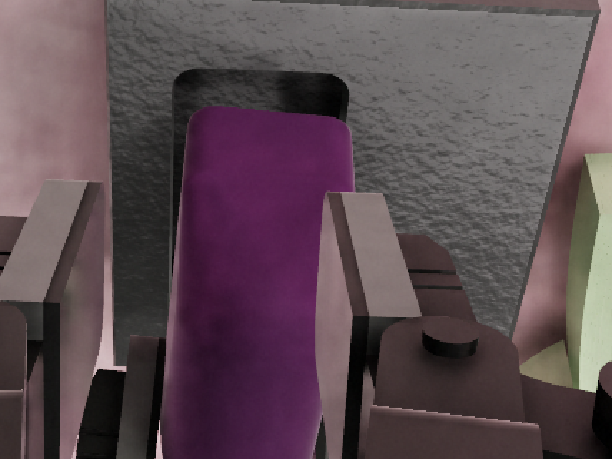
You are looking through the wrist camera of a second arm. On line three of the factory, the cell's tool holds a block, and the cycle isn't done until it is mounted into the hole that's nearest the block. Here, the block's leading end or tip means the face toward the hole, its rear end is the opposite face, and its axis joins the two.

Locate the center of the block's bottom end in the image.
x=252, y=246
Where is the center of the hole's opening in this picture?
x=252, y=213
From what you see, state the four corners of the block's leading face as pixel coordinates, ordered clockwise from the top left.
x=189, y=100, x=356, y=116, x=304, y=369, x=164, y=356
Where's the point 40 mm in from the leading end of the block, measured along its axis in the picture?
x=246, y=425
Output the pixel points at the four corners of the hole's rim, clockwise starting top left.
x=172, y=65, x=352, y=74, x=319, y=336, x=167, y=329
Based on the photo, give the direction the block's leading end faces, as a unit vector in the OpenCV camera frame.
[0.03, -0.64, 0.77]
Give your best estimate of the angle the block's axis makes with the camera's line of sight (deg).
44°
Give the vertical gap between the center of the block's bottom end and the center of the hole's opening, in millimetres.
10.7 mm
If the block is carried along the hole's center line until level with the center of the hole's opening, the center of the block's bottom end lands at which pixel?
x=252, y=206
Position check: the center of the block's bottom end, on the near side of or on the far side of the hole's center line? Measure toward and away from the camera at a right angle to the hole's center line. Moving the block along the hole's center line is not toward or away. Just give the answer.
near side
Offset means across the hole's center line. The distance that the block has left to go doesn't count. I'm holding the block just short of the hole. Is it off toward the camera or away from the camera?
It's off toward the camera.
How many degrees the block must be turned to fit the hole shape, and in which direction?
3° counterclockwise
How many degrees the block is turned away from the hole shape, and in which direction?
3° clockwise
